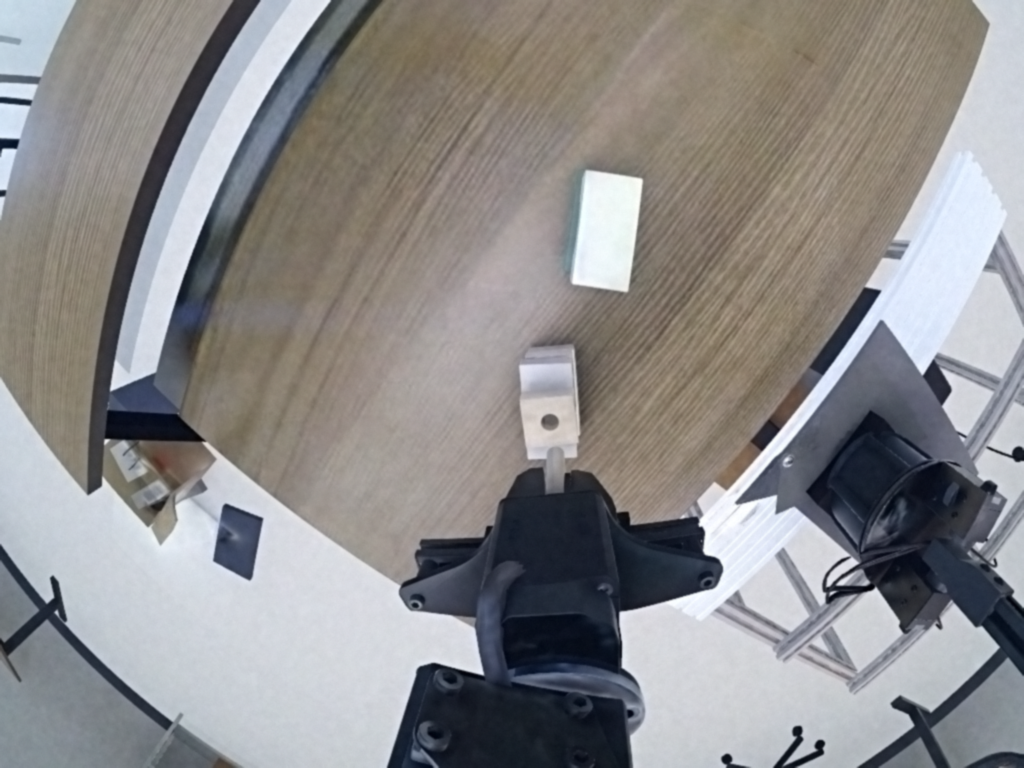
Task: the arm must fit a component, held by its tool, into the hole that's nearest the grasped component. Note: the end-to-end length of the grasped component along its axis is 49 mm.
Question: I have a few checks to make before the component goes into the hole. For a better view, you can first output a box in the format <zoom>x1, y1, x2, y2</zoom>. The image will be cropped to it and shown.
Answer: <zoom>500, 400, 610, 510</zoom>
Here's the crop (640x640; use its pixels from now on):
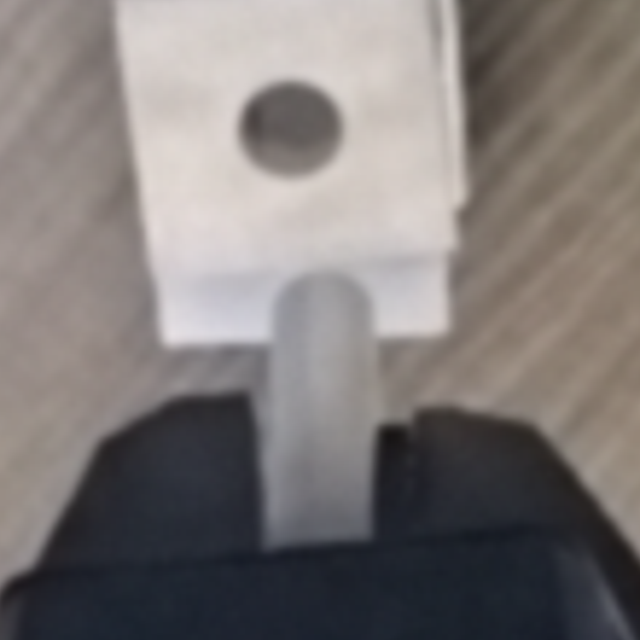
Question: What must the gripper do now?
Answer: Tilt the component's back end 7 degrees nearer to the camera, pivoting on its leading end. Move the component 3.4 mm to the left and 3.5 mm nearer to the camera. Then push it straight in.
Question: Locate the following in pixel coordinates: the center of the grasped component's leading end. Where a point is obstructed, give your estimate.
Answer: [322, 314]
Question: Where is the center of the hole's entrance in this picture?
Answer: [290, 130]
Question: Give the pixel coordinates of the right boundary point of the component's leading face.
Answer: [374, 315]
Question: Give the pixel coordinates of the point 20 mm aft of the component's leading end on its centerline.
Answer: [328, 454]
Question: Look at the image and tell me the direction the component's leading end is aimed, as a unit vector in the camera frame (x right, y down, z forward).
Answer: [0.06, -0.41, 0.91]
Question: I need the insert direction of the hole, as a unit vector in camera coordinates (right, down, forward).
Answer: [0.10, -0.29, 0.95]
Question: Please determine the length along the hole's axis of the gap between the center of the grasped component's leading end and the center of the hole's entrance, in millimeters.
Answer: 32.6
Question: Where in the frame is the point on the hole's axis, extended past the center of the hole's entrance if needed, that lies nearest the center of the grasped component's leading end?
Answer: [283, 275]
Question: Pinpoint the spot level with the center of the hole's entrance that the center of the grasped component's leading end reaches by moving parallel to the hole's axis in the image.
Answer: [325, 166]
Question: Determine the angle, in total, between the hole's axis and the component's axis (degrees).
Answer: 7
